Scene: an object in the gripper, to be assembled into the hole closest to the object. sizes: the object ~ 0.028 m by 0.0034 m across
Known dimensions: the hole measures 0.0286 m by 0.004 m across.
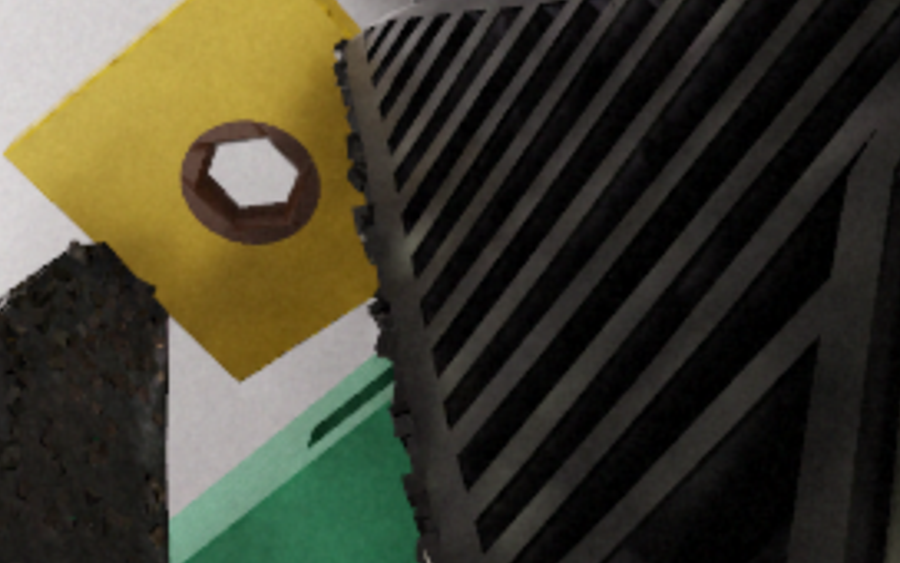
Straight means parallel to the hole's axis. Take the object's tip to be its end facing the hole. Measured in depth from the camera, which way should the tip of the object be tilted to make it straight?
Toward the camera
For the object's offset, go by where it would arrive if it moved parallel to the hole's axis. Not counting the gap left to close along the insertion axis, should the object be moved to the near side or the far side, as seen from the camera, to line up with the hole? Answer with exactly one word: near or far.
far
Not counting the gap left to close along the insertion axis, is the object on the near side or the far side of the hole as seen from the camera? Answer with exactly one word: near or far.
near
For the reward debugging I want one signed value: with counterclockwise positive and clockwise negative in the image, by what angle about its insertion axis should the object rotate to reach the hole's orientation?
6°
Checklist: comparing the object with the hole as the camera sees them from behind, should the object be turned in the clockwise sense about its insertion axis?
No
